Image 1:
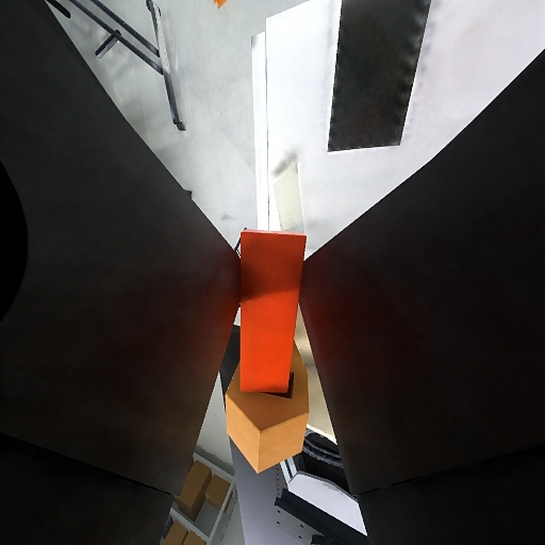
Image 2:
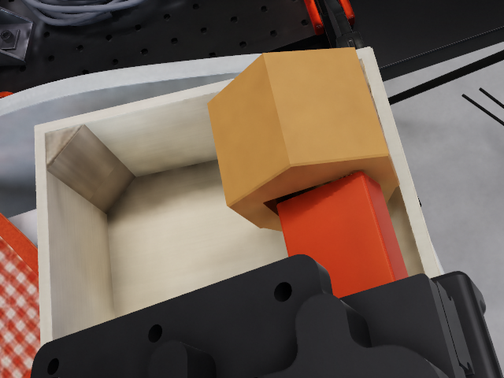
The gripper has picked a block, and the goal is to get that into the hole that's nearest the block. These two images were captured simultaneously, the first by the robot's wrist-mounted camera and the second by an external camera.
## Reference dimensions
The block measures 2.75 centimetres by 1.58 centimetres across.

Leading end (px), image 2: (327, 193)
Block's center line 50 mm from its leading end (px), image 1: (268, 310)
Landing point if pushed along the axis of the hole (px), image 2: (327, 191)

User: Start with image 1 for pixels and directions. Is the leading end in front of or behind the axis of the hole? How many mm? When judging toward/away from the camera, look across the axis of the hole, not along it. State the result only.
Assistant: In front, 0.7 mm
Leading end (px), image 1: (264, 380)

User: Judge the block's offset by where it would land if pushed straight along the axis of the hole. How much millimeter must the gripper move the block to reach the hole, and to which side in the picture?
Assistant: 3.7 mm to the right

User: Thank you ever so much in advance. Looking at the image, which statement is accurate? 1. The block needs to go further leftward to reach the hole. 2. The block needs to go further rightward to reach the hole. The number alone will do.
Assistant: 2
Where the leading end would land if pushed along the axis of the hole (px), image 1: (264, 380)
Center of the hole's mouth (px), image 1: (270, 380)
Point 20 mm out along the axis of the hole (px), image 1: (272, 355)
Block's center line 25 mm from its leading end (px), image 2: (350, 275)
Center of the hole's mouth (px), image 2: (317, 196)

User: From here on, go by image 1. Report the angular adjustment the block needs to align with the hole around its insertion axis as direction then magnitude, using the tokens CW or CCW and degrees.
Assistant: CW 11
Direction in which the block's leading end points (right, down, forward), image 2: [-0.20, -0.91, 0.36]
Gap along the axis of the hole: 0.6 mm
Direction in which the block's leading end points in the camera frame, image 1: [-0.06, 0.95, 0.32]

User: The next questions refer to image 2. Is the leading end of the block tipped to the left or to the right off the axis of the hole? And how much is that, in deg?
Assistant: 0°

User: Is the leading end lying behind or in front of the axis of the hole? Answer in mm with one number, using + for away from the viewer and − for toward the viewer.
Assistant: -1.7

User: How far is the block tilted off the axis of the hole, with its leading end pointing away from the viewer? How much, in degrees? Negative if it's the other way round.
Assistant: 0
